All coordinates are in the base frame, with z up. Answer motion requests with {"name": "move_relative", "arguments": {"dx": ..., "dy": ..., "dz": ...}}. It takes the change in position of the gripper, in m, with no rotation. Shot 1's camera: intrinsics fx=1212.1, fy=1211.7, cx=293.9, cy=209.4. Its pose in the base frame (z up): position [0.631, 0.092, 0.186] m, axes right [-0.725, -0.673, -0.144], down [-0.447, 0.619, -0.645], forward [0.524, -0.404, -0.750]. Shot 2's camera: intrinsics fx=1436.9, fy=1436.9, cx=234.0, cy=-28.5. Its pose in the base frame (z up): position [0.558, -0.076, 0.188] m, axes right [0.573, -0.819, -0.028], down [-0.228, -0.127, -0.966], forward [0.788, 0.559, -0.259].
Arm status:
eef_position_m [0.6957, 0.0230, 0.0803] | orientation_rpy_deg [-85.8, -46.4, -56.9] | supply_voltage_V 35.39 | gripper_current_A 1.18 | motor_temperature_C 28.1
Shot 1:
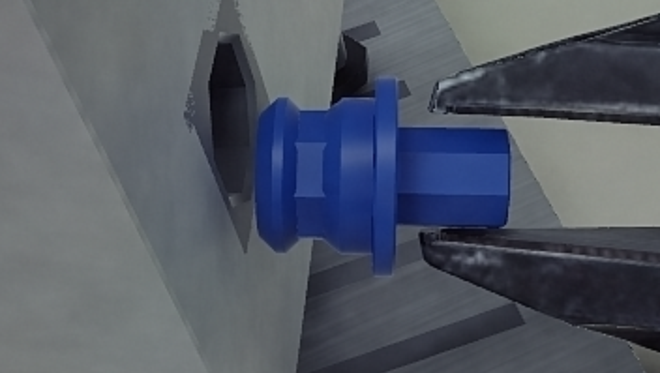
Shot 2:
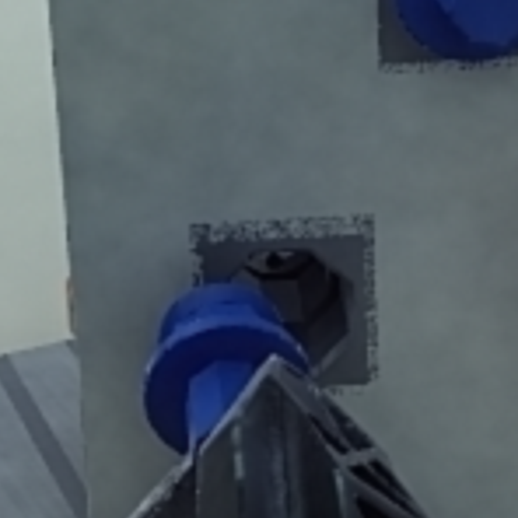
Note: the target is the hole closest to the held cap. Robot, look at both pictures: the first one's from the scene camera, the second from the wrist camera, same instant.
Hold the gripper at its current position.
{"name": "move_relative", "arguments": {"dx": 0.0000, "dy": 0.0000, "dz": 0.0000}}
